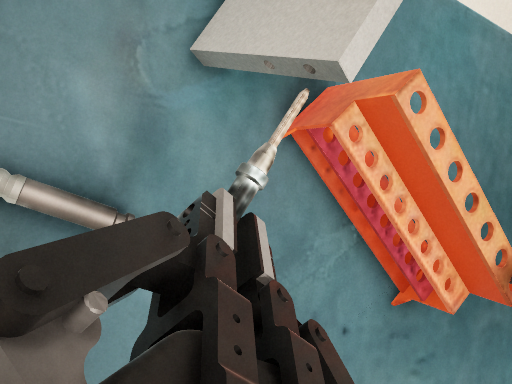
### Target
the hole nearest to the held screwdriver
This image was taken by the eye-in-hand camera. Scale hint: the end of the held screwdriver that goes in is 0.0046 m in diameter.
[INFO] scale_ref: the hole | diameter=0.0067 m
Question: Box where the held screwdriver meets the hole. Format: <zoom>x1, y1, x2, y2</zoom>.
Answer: <zoom>270, 40, 380, 150</zoom>
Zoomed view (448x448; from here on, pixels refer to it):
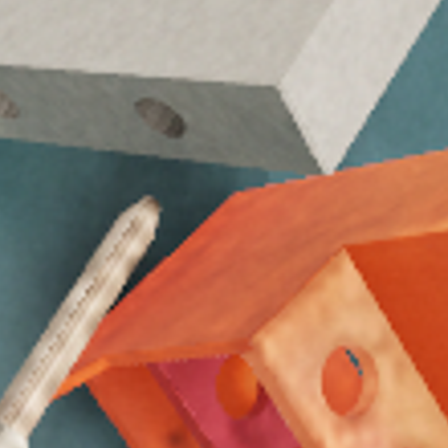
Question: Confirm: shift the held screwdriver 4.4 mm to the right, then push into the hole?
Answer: No. That move goes the wrong way. Tilt the held screwdriver's tail end 7° further from the camera, pivoting on its leading end. Move the held screwdriver 4.4 mm to the left. Then push it straight in.
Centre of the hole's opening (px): (160, 117)
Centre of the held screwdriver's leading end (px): (151, 202)
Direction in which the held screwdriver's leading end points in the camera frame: [0.51, -0.81, 0.30]
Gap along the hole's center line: 9.4 mm
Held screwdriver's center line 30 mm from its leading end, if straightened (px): (14, 415)
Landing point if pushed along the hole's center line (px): (193, 138)
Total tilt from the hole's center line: 7°
